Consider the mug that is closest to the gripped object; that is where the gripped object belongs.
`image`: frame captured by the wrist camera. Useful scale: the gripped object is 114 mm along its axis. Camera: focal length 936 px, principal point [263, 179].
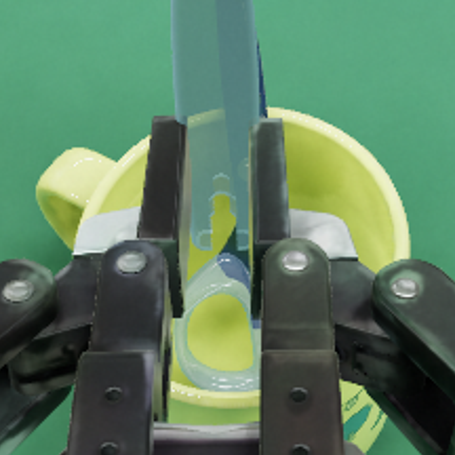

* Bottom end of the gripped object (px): [224, 240]
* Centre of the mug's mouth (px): [238, 240]
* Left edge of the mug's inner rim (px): [84, 279]
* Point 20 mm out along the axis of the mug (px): [228, 200]
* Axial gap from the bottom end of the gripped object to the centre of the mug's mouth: 2 mm
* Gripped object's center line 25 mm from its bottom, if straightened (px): [210, 188]
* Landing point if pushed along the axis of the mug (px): [225, 243]
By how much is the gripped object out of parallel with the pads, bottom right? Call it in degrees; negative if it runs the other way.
0
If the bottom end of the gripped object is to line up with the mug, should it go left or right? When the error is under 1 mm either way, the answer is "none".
Right
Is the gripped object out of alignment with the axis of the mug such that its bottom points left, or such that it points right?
Left
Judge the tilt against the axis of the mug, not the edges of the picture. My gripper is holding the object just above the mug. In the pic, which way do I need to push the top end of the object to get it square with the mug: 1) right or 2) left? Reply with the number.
2
